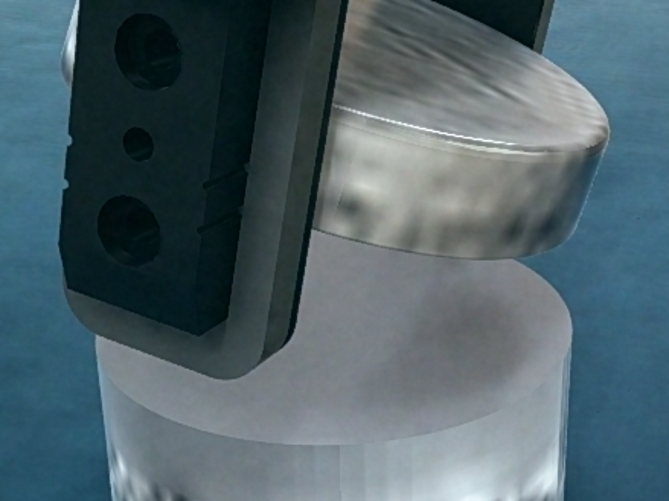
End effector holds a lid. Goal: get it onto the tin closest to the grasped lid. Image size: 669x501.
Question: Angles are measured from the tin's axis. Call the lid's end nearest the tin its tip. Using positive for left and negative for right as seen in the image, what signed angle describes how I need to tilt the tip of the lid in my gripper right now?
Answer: -19°
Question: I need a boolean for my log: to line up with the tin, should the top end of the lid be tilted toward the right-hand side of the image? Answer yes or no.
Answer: no
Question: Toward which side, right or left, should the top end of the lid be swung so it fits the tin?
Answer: left
